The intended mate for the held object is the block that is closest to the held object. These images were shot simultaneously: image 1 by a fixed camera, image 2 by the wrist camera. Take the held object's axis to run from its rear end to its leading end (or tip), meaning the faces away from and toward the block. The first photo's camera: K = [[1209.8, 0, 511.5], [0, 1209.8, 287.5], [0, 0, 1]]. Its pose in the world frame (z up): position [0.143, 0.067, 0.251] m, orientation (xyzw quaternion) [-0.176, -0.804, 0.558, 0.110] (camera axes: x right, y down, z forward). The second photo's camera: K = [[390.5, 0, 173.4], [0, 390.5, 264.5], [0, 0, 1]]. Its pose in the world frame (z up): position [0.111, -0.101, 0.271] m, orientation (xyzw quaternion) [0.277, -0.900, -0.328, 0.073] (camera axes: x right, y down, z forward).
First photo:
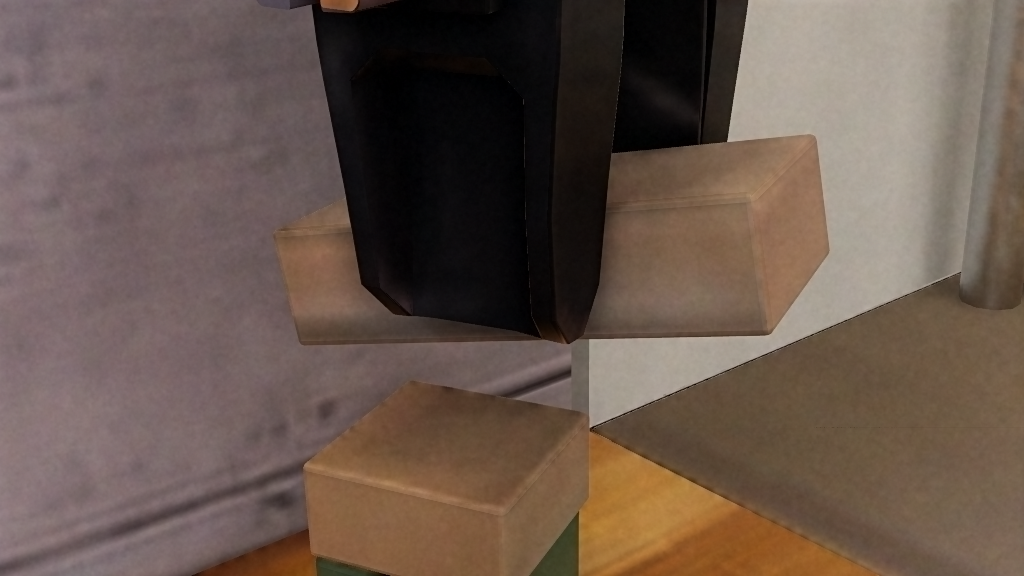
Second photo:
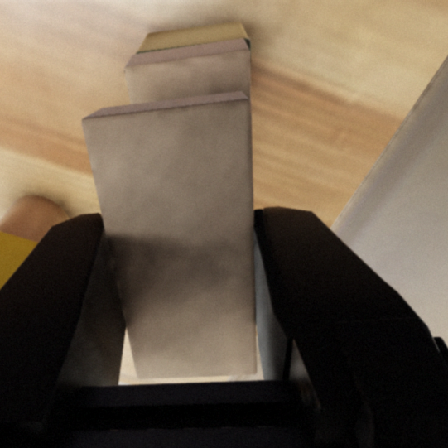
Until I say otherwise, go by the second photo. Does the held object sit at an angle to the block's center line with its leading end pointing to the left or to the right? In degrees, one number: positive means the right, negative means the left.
1
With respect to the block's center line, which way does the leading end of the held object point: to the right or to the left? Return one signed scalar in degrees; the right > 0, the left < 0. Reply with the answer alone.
1
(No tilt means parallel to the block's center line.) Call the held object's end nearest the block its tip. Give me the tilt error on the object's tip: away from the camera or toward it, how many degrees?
Away from the camera, 11°
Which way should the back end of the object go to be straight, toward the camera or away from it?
Away from the camera, by 11°.
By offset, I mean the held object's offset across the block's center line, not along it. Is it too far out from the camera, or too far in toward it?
Too far out from the camera, 18.0 mm.
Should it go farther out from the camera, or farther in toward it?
Farther in toward the camera, 18.0 mm.
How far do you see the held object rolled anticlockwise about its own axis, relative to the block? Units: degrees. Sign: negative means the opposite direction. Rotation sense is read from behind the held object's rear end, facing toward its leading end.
0
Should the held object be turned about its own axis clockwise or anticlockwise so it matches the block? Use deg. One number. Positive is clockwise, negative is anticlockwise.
0
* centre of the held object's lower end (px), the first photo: (561, 301)
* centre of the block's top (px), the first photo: (451, 436)
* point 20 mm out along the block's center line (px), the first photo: (445, 300)
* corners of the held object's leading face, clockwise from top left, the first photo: (297, 347), (413, 275), (832, 254), (772, 338)
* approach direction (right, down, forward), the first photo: [0.02, 0.93, 0.35]
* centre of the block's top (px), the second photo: (192, 123)
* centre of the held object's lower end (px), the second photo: (185, 236)
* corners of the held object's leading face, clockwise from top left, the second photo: (99, 107), (243, 90), (250, 335), (144, 340)
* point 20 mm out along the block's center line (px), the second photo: (190, 156)
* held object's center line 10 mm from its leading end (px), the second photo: (183, 256)
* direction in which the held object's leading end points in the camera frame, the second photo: [0.07, -0.48, 0.88]
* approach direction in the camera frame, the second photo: [0.05, -0.63, 0.77]
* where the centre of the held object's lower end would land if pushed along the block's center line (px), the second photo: (187, 188)
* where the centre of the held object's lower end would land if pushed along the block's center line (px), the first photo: (562, 472)
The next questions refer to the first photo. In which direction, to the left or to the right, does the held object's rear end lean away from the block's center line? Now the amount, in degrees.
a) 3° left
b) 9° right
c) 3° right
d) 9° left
d
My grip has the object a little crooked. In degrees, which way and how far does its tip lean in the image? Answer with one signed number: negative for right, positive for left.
-9°
